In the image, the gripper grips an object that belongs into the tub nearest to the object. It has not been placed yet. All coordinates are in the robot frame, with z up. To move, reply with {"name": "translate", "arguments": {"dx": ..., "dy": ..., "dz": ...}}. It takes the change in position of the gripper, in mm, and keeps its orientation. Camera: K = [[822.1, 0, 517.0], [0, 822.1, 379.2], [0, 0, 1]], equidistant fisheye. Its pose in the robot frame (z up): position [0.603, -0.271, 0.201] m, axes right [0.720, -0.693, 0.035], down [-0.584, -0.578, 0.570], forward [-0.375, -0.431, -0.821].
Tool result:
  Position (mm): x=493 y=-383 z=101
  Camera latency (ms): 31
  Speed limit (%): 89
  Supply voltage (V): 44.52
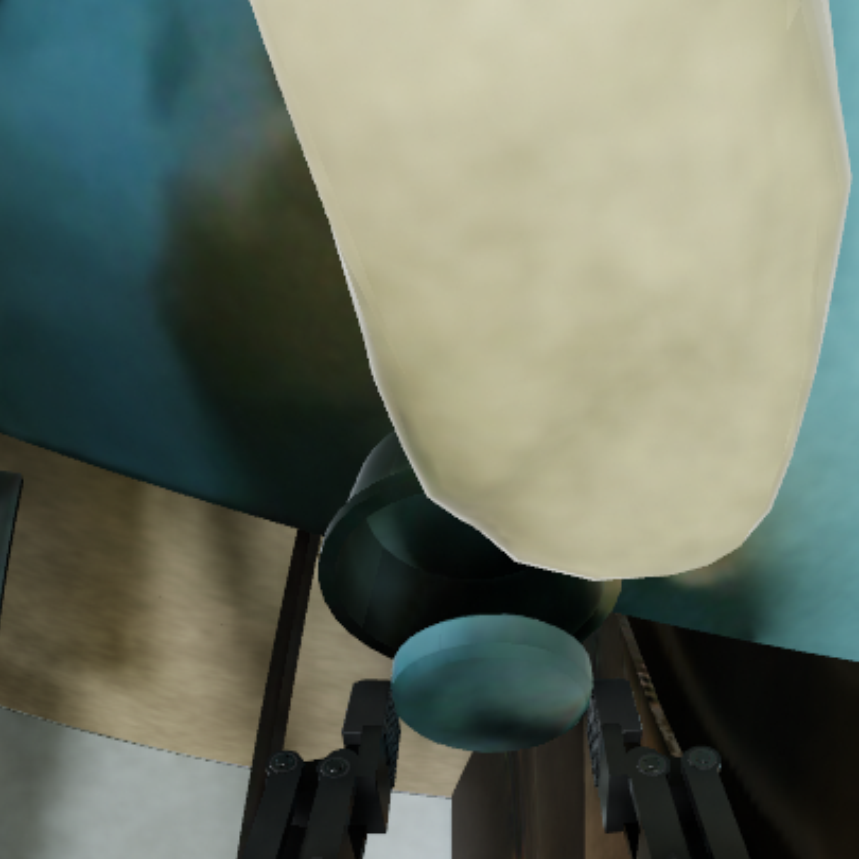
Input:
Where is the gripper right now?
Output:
x=493 y=-383 z=101

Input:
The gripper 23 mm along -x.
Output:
{"name": "translate", "arguments": {"dx": -23, "dy": 0, "dz": 0}}
